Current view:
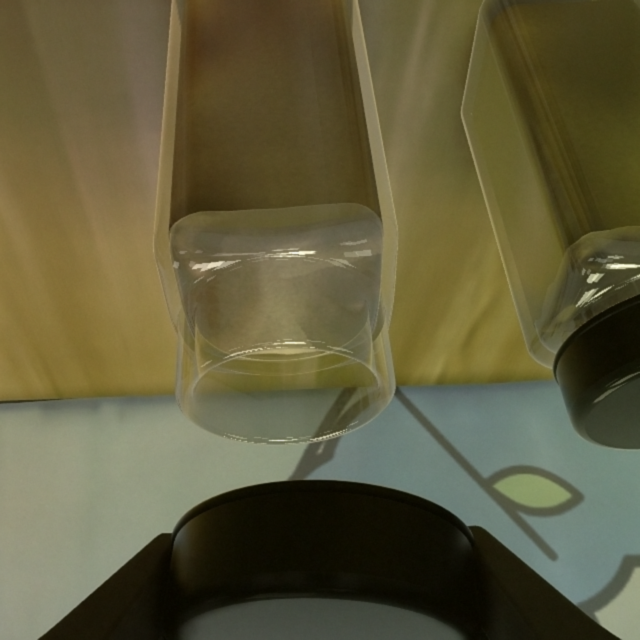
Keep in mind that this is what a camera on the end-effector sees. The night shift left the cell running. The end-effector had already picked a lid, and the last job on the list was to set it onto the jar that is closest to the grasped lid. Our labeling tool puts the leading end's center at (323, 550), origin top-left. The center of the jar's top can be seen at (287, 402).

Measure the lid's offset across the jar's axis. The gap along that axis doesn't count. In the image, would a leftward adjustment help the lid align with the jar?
Yes

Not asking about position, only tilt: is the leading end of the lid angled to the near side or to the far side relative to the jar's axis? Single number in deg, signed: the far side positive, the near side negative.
7

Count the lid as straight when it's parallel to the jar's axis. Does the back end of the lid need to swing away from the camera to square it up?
Yes

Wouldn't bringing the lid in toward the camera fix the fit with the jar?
No

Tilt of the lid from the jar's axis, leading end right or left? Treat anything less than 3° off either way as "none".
Right

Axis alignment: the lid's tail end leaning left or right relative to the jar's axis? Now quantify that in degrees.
Left, 6°

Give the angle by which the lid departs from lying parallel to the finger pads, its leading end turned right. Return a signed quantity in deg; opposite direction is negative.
3
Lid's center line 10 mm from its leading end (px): (321, 621)
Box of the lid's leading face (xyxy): [171, 477, 475, 603]
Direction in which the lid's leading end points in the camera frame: [0.03, -0.76, 0.65]
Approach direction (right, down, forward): [-0.08, -0.82, 0.56]
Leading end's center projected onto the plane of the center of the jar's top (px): (310, 388)
